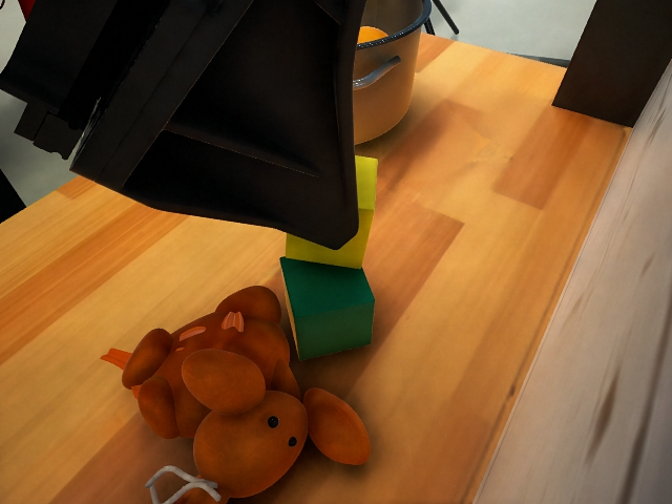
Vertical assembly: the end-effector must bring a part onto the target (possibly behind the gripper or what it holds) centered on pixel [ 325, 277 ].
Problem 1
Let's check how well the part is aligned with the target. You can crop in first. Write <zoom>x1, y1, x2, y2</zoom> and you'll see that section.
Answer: <zoom>210, 130, 430, 350</zoom>
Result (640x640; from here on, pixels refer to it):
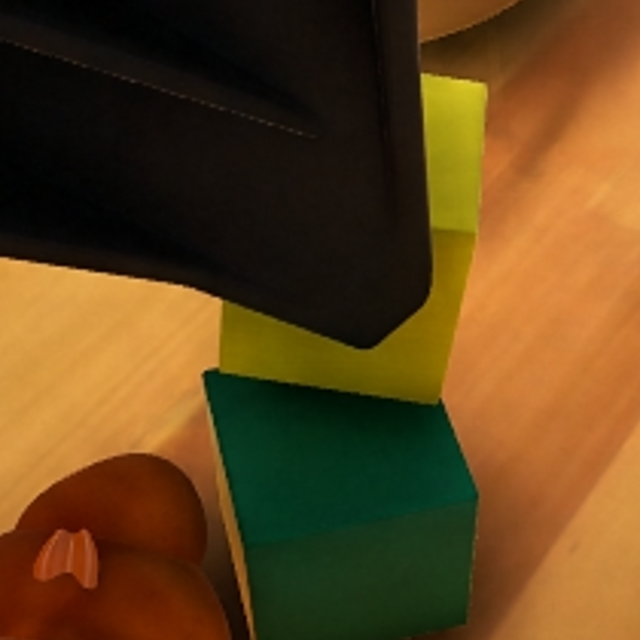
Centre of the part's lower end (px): (340, 310)
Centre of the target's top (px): (335, 429)
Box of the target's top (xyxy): [199, 326, 482, 549]
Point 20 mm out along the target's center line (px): (330, 318)
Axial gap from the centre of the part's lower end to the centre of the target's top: 3.1 mm
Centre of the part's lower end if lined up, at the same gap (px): (334, 413)
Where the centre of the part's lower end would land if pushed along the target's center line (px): (341, 326)

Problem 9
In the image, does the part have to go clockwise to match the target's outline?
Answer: No.

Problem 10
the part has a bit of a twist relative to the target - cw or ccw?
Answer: cw

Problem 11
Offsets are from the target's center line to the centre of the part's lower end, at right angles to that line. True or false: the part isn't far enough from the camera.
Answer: False
